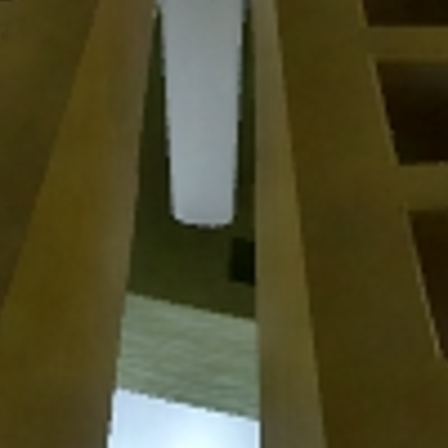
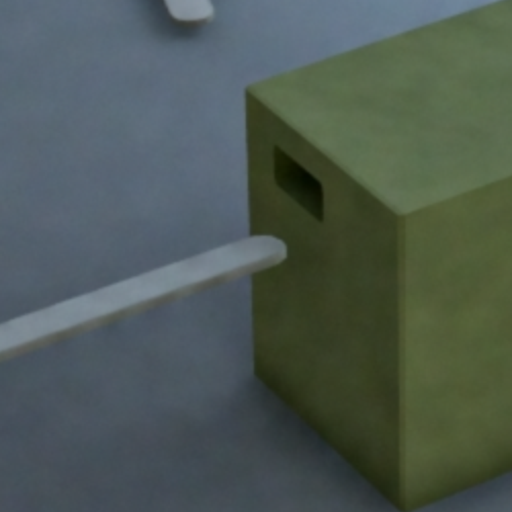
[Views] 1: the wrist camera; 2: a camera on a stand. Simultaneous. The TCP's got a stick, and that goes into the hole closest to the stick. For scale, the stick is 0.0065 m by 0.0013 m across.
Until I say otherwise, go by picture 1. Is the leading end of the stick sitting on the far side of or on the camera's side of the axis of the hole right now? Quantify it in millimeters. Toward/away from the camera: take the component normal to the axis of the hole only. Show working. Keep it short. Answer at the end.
Picture 1: leading end at [203, 221], hole at [267, 266]
Picture 2: leading end at [281, 244], hole at [298, 183]
Let g be the gap along the axis, d the offset away from picture 1's camera, and s the offset to the right in picture 1
s ≈ -7.3 mm
In picture 1 it looks 4.5 mm out along the axis: 0.32 g + 0.95 d + 0.06 s = 4.5
In picture 2 it looks 4.1 mm out along the axis: 0.9 g + 0.19 d + 0.39 s = 4.1
Solving: g = 7.1 mm, d = 2.8 mm
=> 2.8 mm to the far side
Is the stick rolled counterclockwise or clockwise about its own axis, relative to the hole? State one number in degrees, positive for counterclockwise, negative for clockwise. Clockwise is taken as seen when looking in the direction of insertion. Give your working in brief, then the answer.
Across its leading end, its midline runs from [177, 219] to [228, 222]
Matched to the hole, that would run from [178, 215] to [228, 226]
So it's rolled about 9° counterclockwise
=> +9
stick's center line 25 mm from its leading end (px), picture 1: [202, 136]
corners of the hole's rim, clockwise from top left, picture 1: [227, 235], [319, 254], [309, 296], [215, 277]
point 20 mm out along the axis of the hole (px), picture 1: [273, 207]
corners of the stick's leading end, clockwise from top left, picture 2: [268, 230], [293, 246], [294, 257], [269, 241]
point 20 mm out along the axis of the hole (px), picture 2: [147, 236]
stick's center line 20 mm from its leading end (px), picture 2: [126, 298]
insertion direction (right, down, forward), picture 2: [0.87, -0.29, 0.41]
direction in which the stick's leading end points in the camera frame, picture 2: [0.87, -0.28, 0.41]
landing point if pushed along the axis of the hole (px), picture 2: [334, 224]
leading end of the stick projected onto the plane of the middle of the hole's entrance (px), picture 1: [203, 241]
